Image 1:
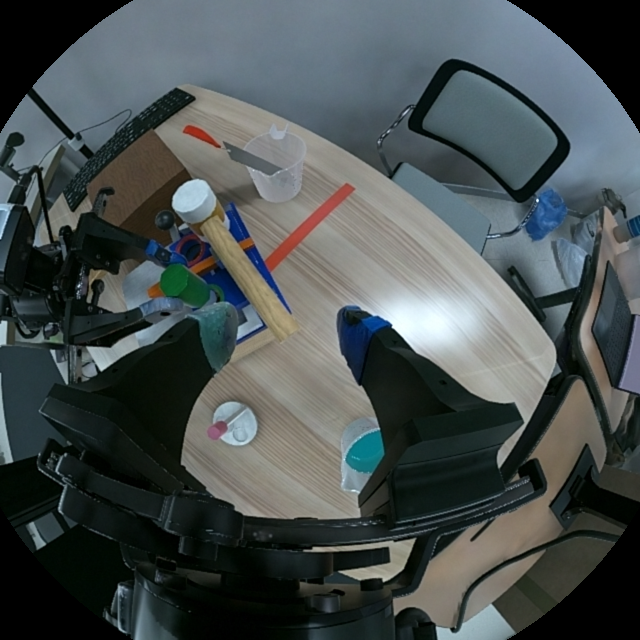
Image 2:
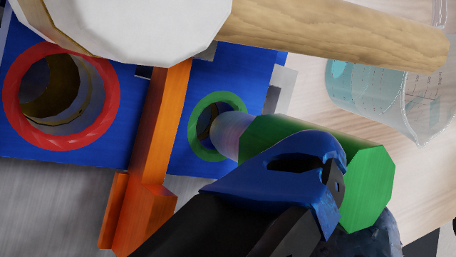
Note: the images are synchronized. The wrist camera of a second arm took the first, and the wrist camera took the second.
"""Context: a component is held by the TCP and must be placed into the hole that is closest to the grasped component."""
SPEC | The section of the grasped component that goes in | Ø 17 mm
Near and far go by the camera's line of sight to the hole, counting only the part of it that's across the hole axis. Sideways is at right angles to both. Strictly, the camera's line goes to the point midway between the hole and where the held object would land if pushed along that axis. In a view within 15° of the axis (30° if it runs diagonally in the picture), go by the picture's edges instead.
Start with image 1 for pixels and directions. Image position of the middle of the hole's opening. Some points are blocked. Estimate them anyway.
(210, 299)

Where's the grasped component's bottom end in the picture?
(209, 300)

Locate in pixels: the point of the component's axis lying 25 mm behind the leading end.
(197, 293)

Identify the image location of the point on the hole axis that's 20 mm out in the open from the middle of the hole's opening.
(201, 293)

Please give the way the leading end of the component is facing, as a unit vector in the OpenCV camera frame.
[-0.02, 0.14, 0.99]

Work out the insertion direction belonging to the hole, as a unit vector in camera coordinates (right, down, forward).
[-0.03, 0.13, 0.99]

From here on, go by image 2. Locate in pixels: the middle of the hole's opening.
(219, 126)

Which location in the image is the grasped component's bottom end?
(226, 130)

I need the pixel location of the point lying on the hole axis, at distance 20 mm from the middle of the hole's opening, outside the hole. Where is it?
(252, 140)

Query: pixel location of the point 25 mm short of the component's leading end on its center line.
(268, 148)

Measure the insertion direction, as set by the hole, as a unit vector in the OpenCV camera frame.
[-0.56, -0.22, 0.80]

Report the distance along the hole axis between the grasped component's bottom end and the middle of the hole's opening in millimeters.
2.5 mm

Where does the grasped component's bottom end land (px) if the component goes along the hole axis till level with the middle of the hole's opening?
(222, 129)

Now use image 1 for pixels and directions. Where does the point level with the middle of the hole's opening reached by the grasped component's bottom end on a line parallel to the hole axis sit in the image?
(210, 300)
